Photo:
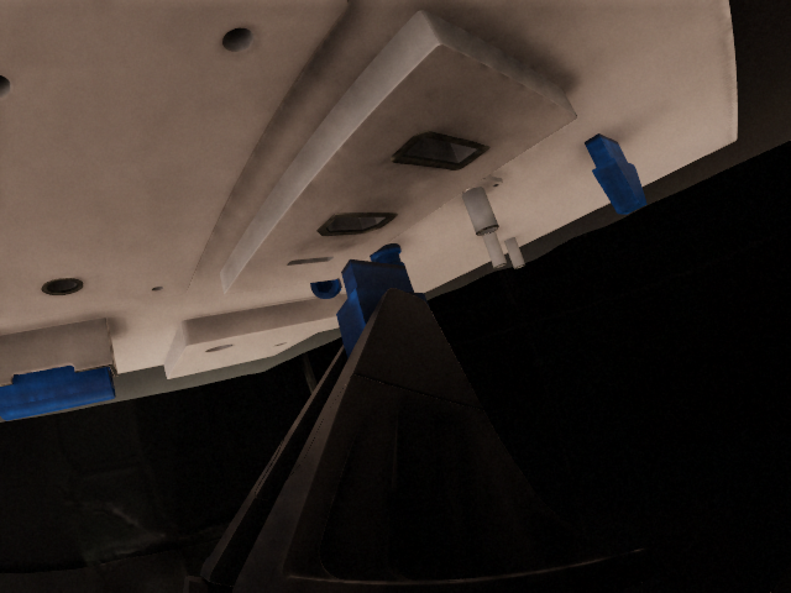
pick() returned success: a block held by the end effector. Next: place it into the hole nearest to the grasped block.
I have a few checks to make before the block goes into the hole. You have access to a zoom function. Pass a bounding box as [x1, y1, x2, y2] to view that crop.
[290, 170, 440, 320]
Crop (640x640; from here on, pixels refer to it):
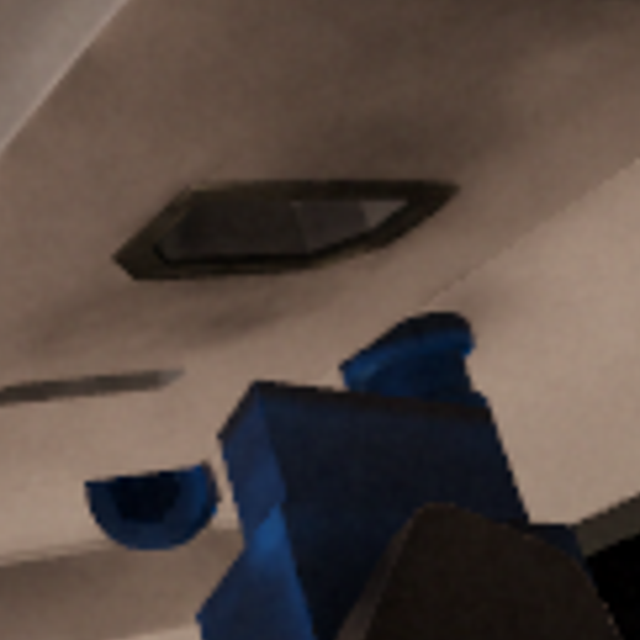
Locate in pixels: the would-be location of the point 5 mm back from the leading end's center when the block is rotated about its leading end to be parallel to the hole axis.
[367, 508]
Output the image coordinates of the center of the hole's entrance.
[278, 233]
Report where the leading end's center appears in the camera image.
[345, 436]
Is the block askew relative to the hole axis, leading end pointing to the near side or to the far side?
far side
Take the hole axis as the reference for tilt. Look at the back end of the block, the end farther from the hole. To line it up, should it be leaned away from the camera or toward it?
Away
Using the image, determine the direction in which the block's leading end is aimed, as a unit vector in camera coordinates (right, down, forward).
[-0.28, -0.83, 0.49]
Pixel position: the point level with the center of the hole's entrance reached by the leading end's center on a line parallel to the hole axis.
[283, 233]
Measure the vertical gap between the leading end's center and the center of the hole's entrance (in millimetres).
15 mm
